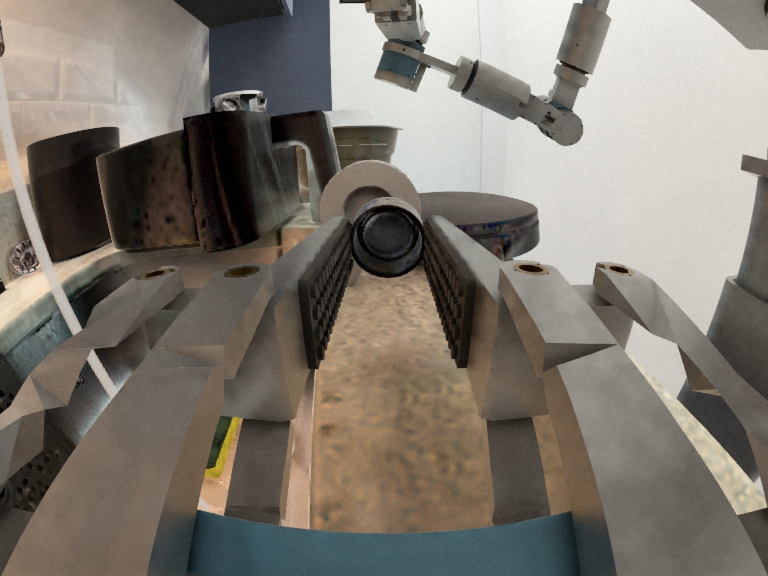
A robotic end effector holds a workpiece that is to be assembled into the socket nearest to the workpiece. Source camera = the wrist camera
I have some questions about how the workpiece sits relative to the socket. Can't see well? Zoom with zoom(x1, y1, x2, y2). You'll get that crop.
zoom(310, 160, 460, 310)
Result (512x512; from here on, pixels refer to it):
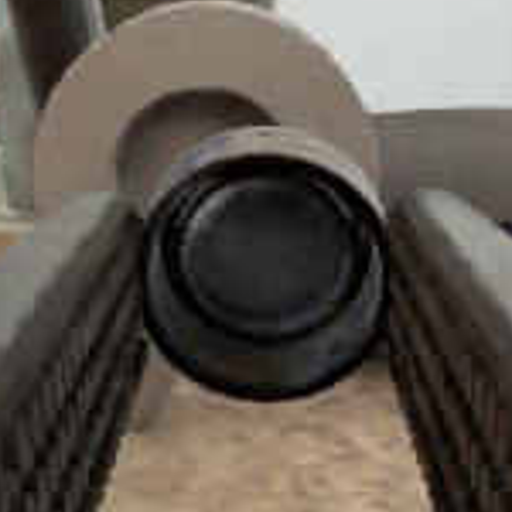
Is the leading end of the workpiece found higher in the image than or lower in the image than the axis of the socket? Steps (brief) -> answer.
Leading end at (265, 241), socket at (203, 180)
Gap along the axis ≈ 48.8 mm
Pushed straight in, it lands at (264, 163)
Its miss has a component of 16.6 px toward the top of the picture
Scale that way ≈ 6.01 px/mm
Offset = 16.6 / 6.01 = 2.8 mm
Answer: higher
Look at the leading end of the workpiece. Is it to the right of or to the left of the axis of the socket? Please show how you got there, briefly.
Leading end at (265, 241), socket at (203, 180)
Gap along the axis ≈ 48.8 mm
Pushed straight in, it lands at (264, 163)
Its miss has a component of 60.6 px to the right
Scale that way ≈ 6.19 px/mm
Offset = 60.6 / 6.19 = 9.8 mm
Answer: right
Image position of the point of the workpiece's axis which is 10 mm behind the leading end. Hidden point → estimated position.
(265, 270)
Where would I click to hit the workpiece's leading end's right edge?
(387, 243)
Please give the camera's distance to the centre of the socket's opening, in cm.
18.8 cm
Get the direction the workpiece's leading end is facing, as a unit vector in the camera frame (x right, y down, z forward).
[0.01, -0.48, 0.88]
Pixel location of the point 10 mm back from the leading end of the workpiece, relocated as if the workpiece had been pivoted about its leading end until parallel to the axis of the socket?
(266, 264)
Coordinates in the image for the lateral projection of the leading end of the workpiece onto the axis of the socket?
(185, 263)
